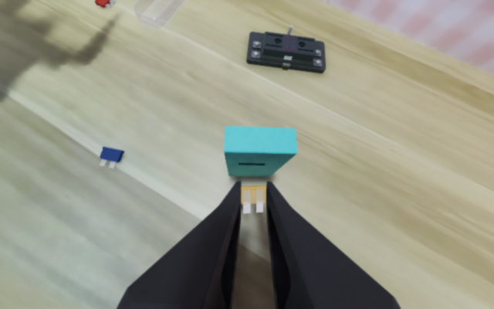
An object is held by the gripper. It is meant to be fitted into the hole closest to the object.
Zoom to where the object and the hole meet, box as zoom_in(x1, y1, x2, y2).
zoom_in(200, 140, 300, 240)
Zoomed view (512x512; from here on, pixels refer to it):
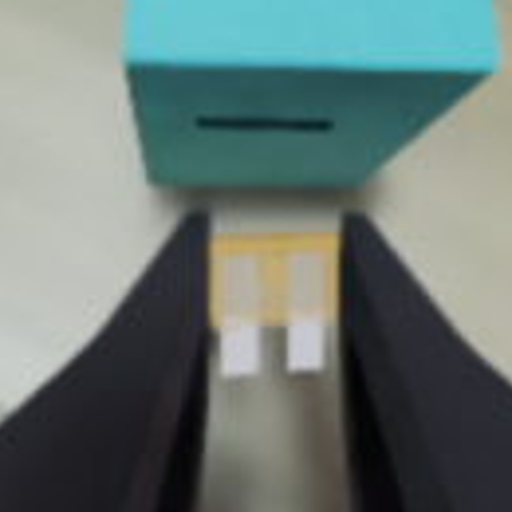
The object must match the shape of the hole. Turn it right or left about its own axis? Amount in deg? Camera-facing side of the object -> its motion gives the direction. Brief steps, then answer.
Across its leading end, its midline runs from [205, 238] to [339, 233]
Matched to the hole, that would run from [203, 236] to [342, 235]
So it's rolled about 9° right
=> left, 9°
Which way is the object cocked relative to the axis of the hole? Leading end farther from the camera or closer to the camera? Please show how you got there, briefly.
If it were straight, the object would be seen about 83° from end-on
It's seen about 101° from end-on
Its rear end leans 101 - 83 = 18° farther from the camera, so its leading end points closer to the camera
=> closer
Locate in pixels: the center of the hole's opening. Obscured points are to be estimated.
[265, 124]
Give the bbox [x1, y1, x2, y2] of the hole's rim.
[196, 118, 337, 130]
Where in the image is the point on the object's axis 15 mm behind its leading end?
[272, 349]
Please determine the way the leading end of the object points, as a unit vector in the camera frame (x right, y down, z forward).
[0.01, -1.00, 0.00]
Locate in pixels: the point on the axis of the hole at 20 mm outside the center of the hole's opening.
[267, 272]
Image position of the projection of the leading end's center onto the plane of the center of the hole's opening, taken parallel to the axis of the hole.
[272, 123]
